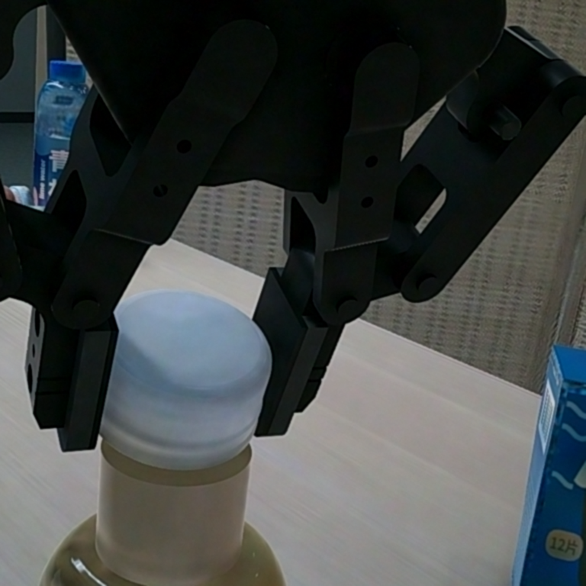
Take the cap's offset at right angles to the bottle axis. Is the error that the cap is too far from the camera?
Yes
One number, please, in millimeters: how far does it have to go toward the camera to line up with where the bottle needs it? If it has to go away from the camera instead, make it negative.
+5 mm
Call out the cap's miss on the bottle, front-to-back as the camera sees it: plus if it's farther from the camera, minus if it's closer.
+5 mm
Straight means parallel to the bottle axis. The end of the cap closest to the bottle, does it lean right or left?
It leans left.
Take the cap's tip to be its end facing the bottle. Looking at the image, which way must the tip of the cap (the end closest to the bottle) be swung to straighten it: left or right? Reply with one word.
right
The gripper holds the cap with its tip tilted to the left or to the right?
The tip is tilted to the left.
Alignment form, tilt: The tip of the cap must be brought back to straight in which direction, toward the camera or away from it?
The tip must be brought back 17° toward the camera.
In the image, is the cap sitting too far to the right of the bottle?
No
